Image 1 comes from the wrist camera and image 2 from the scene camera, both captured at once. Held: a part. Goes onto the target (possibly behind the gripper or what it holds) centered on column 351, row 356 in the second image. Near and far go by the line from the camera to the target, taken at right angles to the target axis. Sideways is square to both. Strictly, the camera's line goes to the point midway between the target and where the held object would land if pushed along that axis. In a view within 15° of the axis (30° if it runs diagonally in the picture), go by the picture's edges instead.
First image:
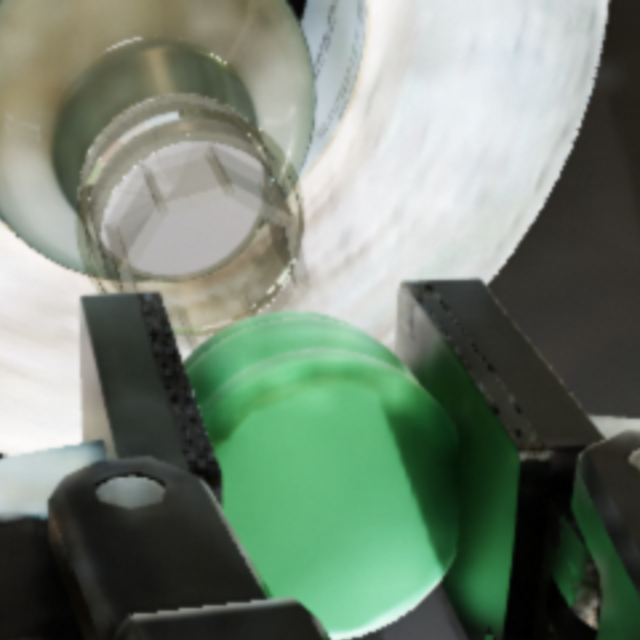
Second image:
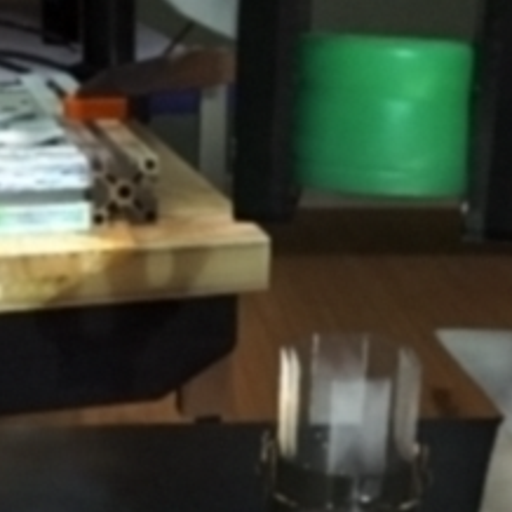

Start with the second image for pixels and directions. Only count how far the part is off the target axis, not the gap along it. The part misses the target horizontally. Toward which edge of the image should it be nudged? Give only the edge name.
left
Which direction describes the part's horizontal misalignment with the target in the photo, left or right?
Right
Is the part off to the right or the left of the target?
It's off to the right.
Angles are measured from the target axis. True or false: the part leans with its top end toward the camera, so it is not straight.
False
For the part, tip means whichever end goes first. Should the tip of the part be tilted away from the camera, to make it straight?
Yes
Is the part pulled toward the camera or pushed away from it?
pulled
